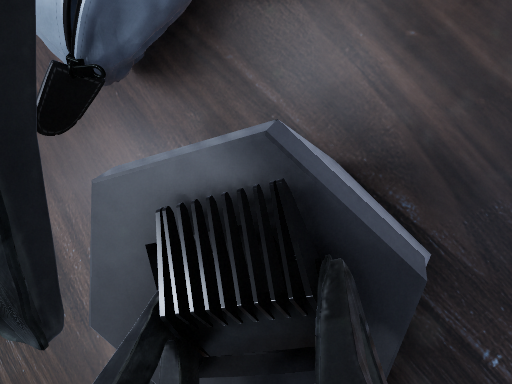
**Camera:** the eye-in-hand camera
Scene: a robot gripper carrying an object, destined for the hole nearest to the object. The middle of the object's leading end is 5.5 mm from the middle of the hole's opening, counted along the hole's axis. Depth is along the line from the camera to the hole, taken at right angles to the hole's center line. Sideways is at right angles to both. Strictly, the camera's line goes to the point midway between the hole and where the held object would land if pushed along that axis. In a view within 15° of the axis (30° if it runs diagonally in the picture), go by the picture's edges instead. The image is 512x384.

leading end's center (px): (249, 269)
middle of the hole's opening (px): (231, 307)
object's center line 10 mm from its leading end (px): (240, 288)
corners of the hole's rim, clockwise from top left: (133, 247), (279, 217), (332, 370), (194, 379)
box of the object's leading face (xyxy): [162, 177, 348, 343]
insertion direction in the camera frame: [0.28, -0.37, 0.89]
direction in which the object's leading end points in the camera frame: [0.27, -0.37, 0.89]
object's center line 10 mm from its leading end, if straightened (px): (239, 288)
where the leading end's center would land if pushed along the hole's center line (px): (254, 260)

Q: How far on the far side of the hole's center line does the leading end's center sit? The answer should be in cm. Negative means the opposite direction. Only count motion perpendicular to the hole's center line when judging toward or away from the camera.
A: -2.1

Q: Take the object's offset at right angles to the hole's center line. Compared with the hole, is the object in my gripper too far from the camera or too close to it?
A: It's too close to the camera.

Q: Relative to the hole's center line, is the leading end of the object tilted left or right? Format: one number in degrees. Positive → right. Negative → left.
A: -0.5
